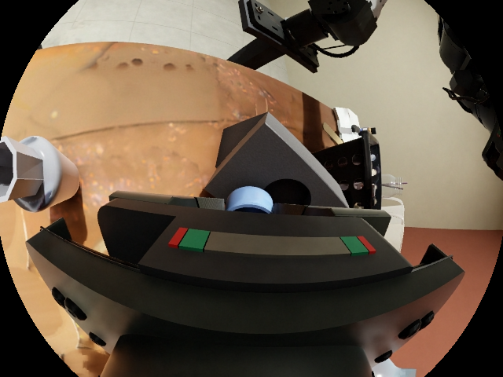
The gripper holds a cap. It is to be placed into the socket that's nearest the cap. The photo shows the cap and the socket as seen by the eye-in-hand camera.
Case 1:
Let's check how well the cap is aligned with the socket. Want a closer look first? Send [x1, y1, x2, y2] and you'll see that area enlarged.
[180, 100, 350, 270]
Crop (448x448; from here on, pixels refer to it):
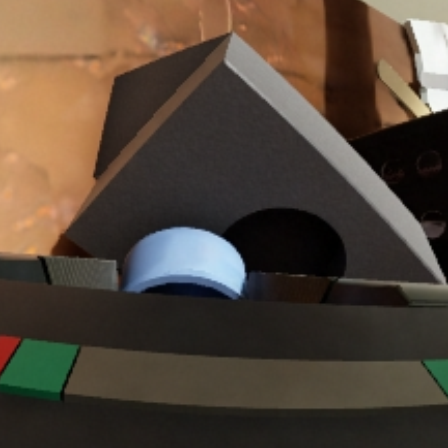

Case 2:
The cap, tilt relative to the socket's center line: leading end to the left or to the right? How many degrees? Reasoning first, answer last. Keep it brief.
Leading end at (183,273)
10 mm back along its center line: (182,299)
If it were straight, that would be at (177,298)
The difference has a component of 4.8 px to the right
At about 4.04 px/mm, that's 4.8 / 4.04 = 1.2 mm
Its tail end leans asin(1.2 / 10) = 7° that way, so its leading end points to the left
=> Left, 7 degrees

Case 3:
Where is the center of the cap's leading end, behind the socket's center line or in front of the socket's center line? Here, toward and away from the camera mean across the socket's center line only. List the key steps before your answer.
Leading end at (183,273), socket at (279,265)
Gap along the axis ≈ 2.4 mm
Pushed straight in, it lands at (185,267)
Its miss has a component of 11.2 px away from the viewer
Scale that way ≈ 2.95 px/mm
Offset = 11.2 / 2.95 = 3.8 mm
=> Behind

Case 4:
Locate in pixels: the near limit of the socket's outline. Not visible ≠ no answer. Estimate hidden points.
(289,207)

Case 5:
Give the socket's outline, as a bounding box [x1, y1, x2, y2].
[212, 207, 346, 314]

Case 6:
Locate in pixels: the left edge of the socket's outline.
(211,259)

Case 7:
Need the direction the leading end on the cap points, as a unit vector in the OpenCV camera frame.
[0.02, -0.59, 0.81]

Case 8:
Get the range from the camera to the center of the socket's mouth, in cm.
12.2 cm

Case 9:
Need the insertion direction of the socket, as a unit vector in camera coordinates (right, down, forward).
[0.14, -0.57, 0.81]
